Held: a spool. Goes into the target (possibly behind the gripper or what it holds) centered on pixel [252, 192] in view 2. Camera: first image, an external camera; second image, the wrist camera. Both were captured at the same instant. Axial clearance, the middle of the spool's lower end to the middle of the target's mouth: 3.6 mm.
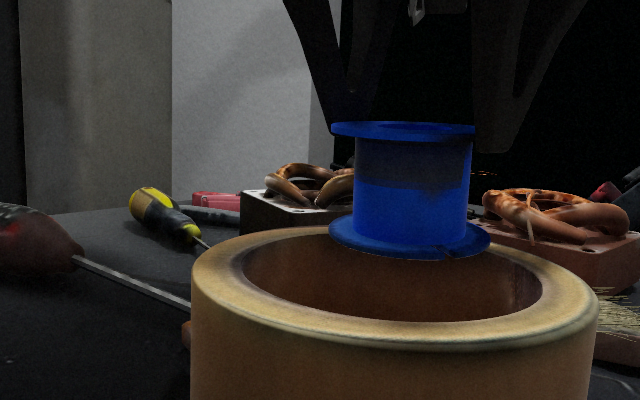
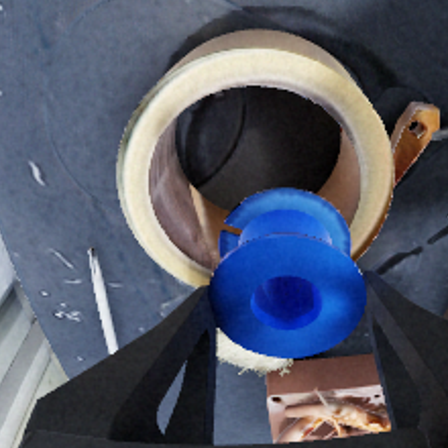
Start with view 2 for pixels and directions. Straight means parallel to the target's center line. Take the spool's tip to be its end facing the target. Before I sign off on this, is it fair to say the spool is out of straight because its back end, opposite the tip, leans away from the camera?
No
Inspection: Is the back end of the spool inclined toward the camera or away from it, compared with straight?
The back end is inclined 3° toward the camera.
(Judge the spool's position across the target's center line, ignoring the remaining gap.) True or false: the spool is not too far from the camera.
False
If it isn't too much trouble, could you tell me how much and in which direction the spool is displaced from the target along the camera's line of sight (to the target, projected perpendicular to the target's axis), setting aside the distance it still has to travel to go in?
21.6 mm away from the camera
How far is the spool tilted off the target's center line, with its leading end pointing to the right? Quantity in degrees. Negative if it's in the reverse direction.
1
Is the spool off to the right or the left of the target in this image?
The right
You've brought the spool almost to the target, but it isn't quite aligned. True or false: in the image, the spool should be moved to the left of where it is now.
True
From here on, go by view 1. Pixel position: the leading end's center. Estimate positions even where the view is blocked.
[407, 234]
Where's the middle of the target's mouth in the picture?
[388, 265]
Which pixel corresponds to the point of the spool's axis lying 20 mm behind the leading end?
[411, 172]
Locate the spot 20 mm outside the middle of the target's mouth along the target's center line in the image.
[393, 194]
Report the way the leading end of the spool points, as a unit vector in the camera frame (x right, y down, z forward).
[-0.03, 0.98, 0.21]
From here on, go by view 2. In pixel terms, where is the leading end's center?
[285, 247]
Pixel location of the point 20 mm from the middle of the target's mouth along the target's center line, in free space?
[250, 221]
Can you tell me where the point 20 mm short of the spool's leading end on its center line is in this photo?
[285, 278]
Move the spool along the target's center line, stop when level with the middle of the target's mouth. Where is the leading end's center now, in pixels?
[284, 242]
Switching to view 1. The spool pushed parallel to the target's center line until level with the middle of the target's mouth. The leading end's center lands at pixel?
[406, 246]
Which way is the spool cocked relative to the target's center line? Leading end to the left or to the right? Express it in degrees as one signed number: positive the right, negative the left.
1
